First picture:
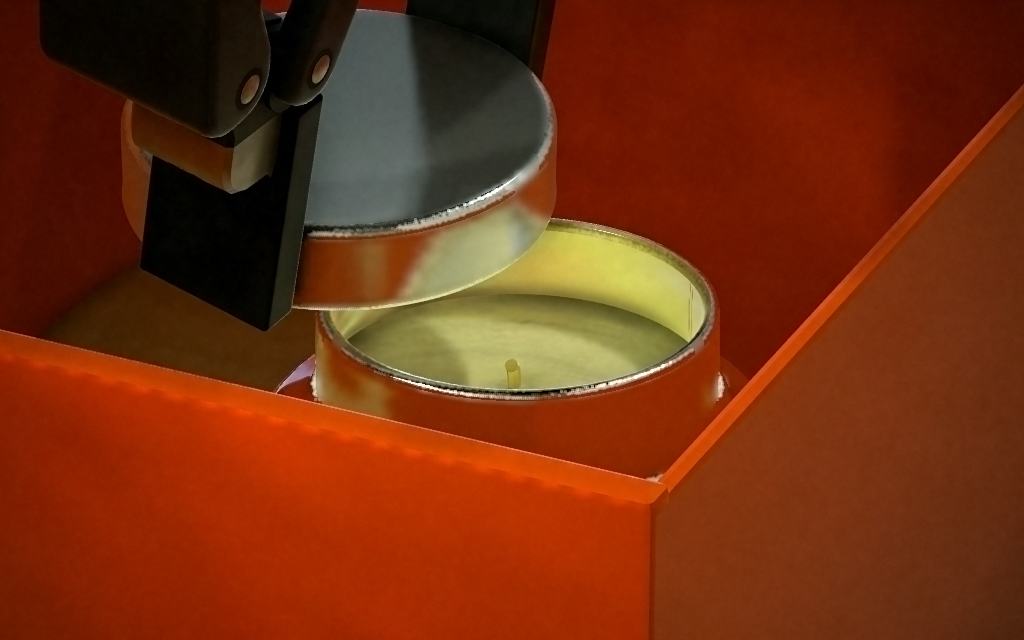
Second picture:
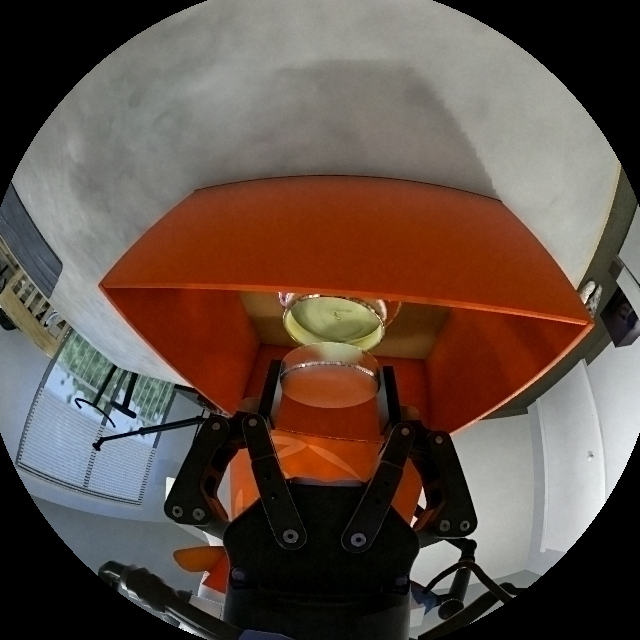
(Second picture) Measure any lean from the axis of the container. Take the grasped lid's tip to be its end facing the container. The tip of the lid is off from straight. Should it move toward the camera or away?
toward
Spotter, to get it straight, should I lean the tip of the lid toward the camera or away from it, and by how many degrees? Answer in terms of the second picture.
Toward the camera, 5°
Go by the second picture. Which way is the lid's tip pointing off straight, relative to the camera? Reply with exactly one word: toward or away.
away
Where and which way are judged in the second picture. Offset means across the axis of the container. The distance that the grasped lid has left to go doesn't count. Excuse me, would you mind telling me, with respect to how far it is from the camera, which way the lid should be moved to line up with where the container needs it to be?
Nearer the camera
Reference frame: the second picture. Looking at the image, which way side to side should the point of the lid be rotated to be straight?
Right
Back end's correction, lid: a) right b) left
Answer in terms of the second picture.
b
